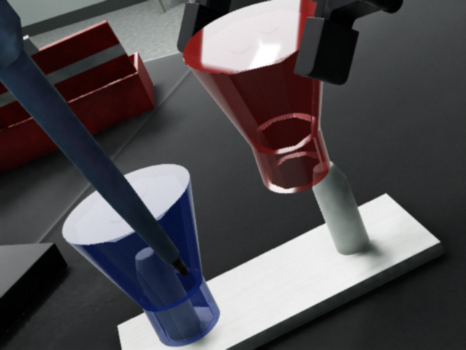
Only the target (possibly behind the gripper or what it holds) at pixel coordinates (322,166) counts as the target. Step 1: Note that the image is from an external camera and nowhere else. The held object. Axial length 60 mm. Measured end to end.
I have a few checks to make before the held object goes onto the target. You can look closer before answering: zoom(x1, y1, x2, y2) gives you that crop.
zoom(230, 80, 370, 220)
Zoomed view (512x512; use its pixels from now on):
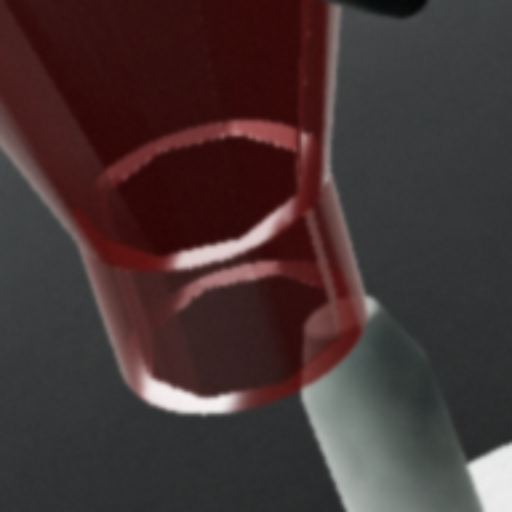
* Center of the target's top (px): (340, 315)
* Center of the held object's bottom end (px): (243, 335)
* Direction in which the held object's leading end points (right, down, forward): [0.29, 0.79, 0.54]
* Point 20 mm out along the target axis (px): (277, 152)
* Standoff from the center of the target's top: 3 mm
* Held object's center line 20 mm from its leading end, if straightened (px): (177, 172)
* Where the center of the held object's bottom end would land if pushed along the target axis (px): (251, 355)
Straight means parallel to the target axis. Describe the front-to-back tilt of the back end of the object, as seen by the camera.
Leaning toward the camera
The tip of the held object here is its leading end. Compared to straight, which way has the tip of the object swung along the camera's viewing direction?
Away from the camera
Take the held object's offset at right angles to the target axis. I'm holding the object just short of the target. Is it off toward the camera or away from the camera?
It's off toward the camera.
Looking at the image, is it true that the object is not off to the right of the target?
Yes
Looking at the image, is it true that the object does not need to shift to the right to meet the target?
No
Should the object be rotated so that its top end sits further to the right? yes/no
no
